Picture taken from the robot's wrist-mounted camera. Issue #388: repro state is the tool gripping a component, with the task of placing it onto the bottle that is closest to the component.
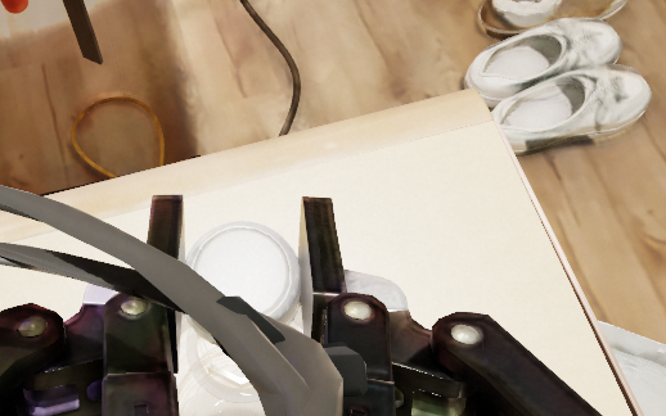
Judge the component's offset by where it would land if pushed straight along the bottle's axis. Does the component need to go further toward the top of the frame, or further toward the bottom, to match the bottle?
Further toward the bottom

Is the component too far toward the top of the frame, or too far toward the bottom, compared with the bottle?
Too far toward the top

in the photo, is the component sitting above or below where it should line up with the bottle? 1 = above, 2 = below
1
